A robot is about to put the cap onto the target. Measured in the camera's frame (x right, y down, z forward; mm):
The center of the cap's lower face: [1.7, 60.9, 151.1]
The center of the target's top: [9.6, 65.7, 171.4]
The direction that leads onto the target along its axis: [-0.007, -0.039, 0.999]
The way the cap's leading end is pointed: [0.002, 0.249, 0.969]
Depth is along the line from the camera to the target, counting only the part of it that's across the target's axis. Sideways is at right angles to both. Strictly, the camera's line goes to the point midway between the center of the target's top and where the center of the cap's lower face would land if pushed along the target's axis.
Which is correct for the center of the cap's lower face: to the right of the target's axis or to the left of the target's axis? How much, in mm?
Left, 7.4 mm

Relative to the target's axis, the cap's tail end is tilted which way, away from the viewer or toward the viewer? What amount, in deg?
Toward, 17°

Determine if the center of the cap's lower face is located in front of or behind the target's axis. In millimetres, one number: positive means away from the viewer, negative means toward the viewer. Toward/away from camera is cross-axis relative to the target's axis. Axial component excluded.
-6.3
